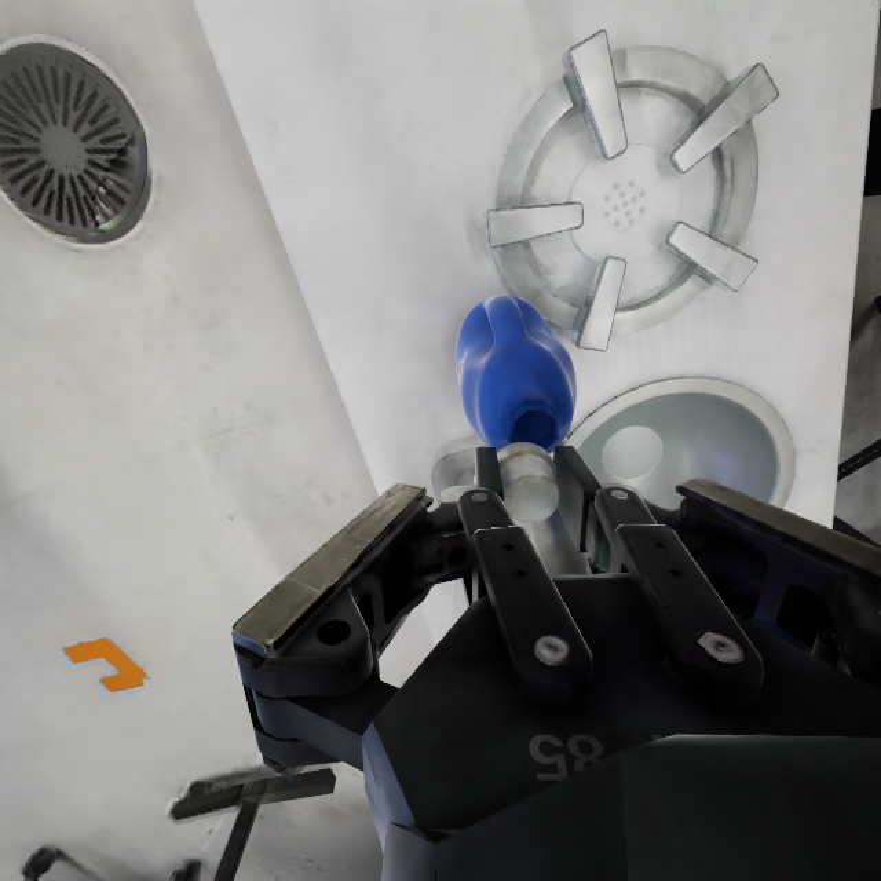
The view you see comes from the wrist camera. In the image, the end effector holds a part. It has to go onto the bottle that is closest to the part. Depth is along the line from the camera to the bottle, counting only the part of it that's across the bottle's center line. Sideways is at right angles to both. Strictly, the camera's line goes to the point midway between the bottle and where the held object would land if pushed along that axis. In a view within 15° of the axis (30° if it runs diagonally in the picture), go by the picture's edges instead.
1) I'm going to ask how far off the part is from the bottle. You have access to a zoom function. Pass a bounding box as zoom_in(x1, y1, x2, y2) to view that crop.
zoom_in(430, 350, 620, 540)
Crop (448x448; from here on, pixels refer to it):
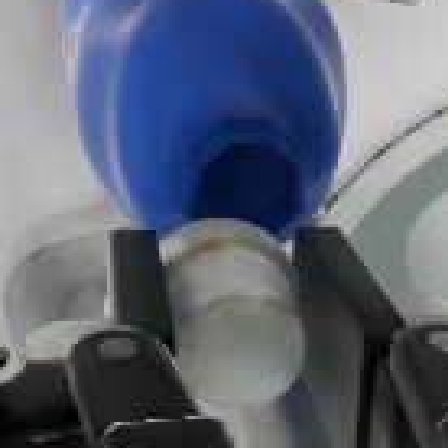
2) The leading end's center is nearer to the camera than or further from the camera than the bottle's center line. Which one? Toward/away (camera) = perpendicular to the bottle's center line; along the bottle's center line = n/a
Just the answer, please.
further
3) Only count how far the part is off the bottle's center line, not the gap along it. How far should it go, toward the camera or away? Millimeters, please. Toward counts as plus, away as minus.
+12.8 mm
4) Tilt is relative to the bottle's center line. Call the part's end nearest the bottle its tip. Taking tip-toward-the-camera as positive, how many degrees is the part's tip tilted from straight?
-4.3 degrees
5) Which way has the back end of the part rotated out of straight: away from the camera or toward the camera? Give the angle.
Toward the camera, 4.3°
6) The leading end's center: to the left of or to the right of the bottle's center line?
left
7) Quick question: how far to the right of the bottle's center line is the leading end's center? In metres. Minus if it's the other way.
-0.0104
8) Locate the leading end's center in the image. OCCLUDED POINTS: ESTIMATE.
(216, 286)
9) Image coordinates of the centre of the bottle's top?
(248, 189)
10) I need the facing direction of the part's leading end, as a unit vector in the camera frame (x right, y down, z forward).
[0.02, -0.34, 0.94]
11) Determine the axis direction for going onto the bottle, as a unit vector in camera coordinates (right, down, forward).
[0.01, -0.41, 0.91]
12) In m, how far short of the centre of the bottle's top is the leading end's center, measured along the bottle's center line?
0.0034 m
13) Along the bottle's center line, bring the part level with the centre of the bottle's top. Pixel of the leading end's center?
(213, 277)
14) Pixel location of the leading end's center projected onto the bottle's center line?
(252, 198)
